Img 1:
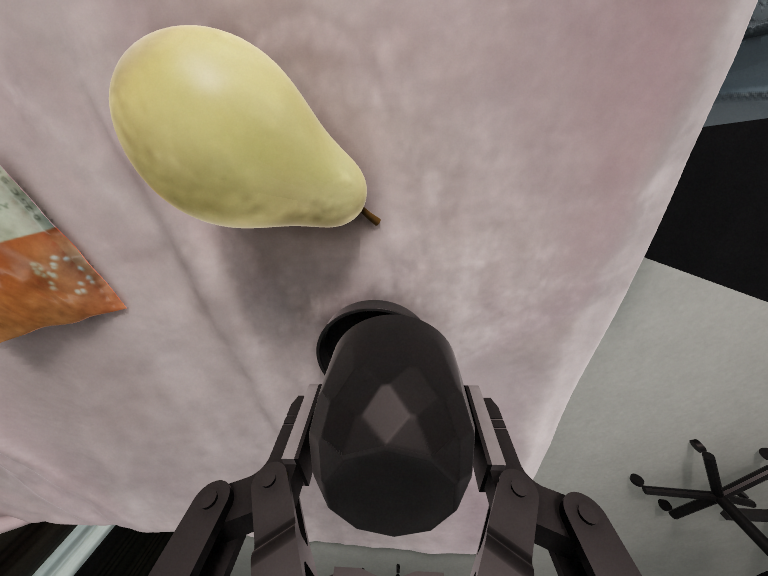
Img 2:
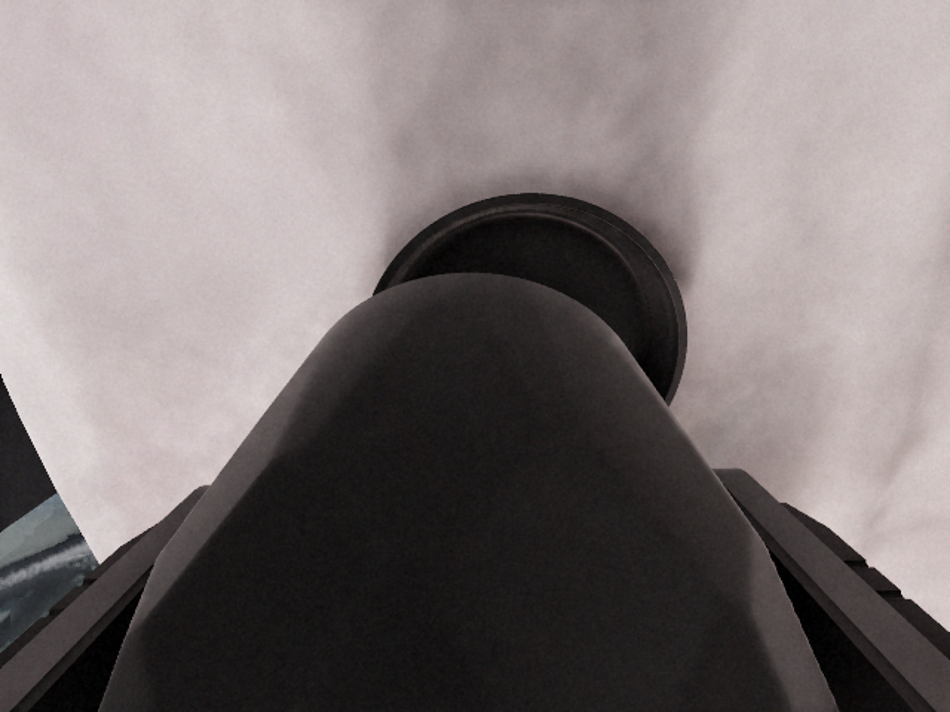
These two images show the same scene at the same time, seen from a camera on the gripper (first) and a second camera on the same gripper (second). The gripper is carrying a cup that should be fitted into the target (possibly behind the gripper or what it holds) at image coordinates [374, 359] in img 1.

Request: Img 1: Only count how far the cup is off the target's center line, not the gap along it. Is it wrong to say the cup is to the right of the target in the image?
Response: No

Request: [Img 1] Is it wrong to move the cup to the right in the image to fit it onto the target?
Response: Yes

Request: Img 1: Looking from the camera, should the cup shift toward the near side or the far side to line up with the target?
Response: Far side

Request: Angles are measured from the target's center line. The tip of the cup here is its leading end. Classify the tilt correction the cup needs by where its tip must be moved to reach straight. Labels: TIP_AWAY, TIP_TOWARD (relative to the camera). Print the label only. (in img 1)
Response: TIP_TOWARD

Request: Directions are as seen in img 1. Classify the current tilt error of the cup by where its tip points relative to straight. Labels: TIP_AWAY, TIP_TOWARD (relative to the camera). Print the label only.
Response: TIP_AWAY
